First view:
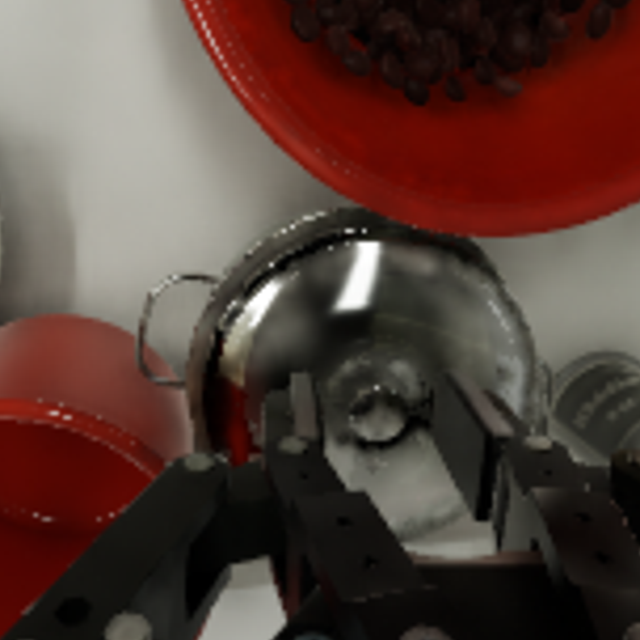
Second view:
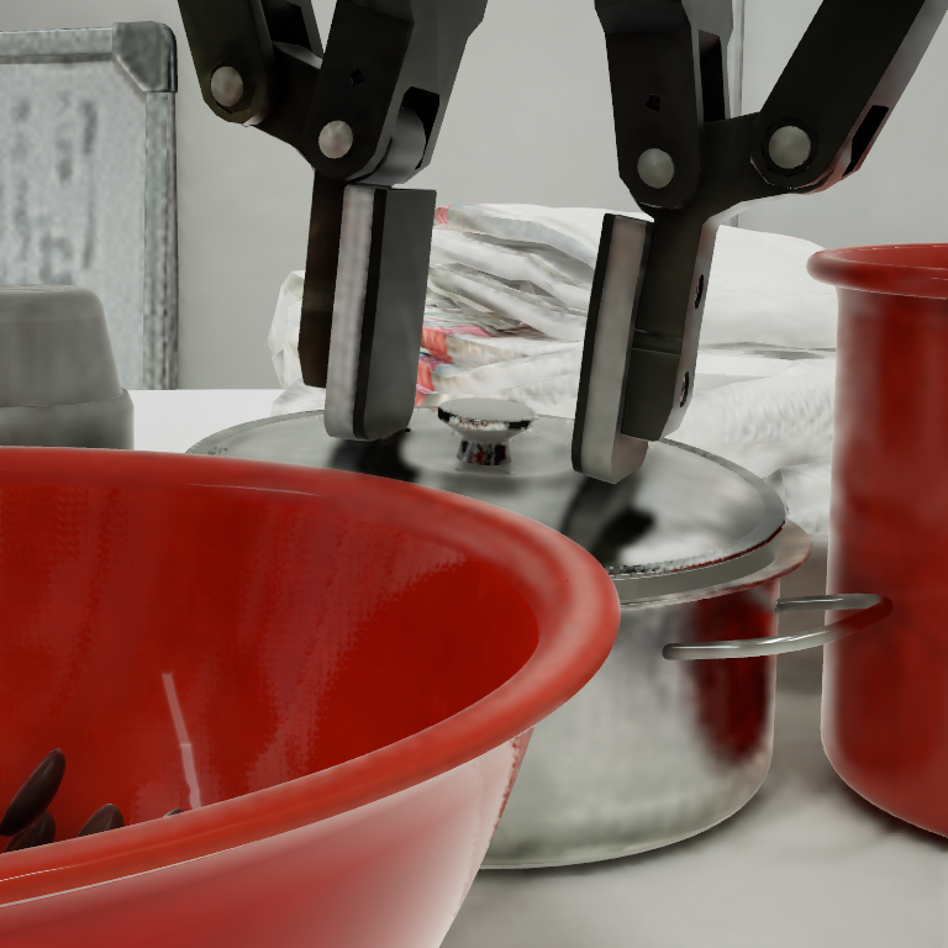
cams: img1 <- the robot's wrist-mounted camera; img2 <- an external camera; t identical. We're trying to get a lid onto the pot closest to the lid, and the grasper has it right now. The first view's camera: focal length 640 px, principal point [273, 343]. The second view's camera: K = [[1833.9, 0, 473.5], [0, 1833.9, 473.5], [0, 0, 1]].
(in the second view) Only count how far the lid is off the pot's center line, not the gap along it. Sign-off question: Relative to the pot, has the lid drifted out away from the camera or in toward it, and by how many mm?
Out away from the camera, 2.4 mm

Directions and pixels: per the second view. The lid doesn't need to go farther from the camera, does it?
No, it doesn't.

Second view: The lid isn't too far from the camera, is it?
Yes, it is.

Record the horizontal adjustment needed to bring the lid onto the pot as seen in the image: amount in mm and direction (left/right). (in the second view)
0.7 mm right

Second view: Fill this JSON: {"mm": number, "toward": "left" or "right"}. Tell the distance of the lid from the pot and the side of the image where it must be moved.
{"mm": 0.7, "toward": "right"}

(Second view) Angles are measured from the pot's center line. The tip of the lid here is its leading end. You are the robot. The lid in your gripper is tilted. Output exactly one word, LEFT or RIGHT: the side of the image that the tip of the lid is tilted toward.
LEFT

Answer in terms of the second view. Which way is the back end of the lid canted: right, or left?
It's canted right.

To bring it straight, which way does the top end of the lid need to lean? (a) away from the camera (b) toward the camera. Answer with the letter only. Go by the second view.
a

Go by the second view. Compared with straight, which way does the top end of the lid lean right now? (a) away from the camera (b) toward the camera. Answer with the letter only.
b
